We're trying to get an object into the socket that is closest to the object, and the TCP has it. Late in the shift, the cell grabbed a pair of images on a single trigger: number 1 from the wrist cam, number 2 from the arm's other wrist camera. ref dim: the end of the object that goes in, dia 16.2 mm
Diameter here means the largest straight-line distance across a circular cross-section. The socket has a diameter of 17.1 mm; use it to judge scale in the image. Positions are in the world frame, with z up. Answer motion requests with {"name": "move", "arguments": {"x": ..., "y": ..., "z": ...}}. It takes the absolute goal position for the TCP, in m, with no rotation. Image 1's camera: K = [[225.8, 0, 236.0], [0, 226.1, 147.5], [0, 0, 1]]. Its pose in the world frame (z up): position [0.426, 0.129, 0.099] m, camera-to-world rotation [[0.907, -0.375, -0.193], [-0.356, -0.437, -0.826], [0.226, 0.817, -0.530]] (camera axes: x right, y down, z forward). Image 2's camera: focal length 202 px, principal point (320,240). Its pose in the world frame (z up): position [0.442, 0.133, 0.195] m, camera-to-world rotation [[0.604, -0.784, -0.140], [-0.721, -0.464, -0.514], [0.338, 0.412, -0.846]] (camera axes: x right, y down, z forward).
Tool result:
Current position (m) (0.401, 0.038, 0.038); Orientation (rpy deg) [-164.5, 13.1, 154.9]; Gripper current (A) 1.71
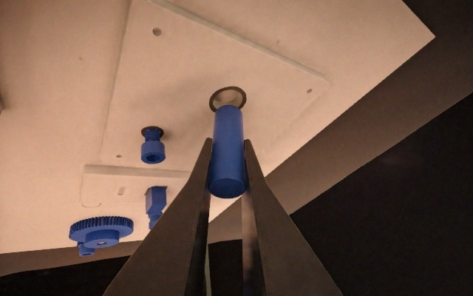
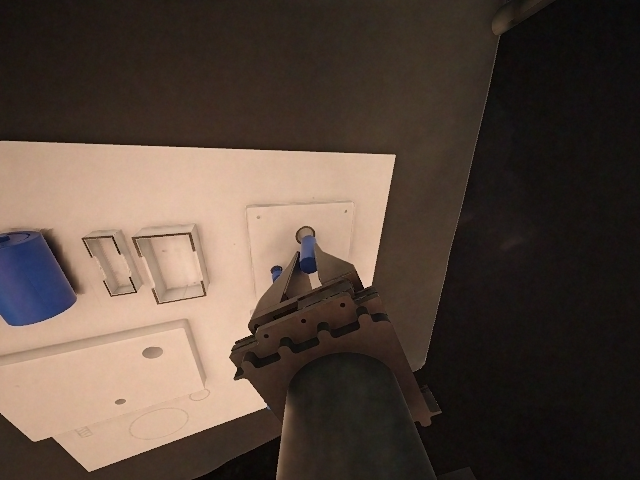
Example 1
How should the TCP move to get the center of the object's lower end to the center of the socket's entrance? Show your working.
Now at (0.401, 0.038, 0.038)
Move by (0.003, 0.005, -0.006)
x: 0.401 + 0.003 = 0.404
y: 0.038 + 0.005 = 0.043
z: 0.038 - 0.006 = 0.032
Answer: {"name": "move", "arguments": {"x": 0.404, "y": 0.043, "z": 0.032}}
